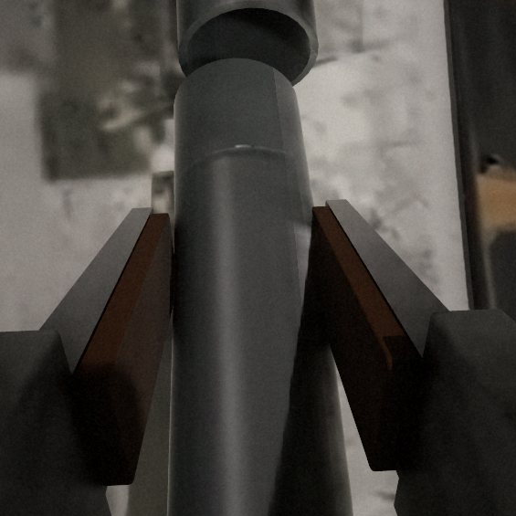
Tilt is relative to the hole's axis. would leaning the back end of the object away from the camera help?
yes
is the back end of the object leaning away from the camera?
no
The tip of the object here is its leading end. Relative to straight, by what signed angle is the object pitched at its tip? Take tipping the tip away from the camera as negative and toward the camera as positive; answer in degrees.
-14°
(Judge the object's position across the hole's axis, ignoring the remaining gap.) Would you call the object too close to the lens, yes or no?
Yes
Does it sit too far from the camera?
No.
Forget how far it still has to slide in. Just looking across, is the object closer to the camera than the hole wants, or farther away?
closer
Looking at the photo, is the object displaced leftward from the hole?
Yes
